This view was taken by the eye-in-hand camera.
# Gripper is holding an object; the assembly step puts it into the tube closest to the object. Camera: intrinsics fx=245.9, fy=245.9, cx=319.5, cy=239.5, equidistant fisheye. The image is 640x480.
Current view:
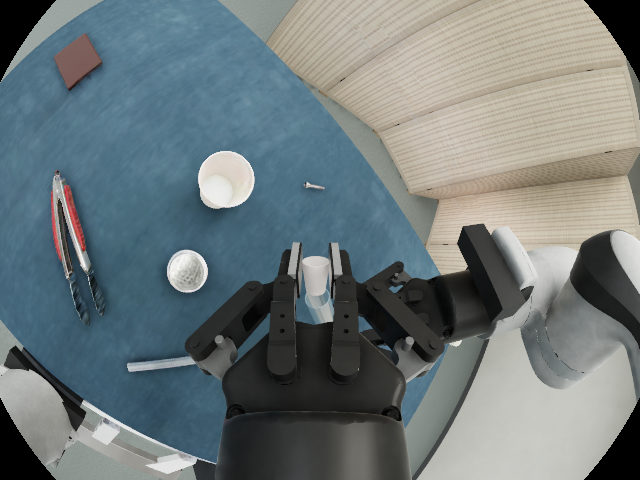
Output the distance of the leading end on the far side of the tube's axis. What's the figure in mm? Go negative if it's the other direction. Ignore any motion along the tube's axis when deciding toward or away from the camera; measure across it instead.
-0.2
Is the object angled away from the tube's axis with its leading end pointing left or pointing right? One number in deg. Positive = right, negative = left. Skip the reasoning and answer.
-17
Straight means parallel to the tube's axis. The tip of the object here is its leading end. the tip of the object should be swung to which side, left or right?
right
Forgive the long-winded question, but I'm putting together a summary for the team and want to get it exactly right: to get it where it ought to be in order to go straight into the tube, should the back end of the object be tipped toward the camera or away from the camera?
Toward
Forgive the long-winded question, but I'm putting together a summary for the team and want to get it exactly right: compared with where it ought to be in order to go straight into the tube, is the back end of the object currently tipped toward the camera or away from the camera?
Away
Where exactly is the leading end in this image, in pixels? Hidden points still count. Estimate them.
(315, 291)
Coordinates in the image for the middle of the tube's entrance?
(317, 296)
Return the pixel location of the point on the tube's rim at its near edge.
(320, 306)
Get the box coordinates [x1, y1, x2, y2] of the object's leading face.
[306, 286, 325, 296]
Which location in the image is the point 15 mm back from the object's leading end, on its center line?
(315, 274)
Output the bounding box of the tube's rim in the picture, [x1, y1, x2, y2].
[306, 287, 328, 306]
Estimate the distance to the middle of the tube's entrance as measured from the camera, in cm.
20.3 cm
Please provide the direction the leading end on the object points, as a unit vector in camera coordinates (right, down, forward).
[-0.01, 0.95, 0.30]
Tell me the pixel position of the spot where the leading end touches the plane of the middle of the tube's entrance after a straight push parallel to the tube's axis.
(317, 296)
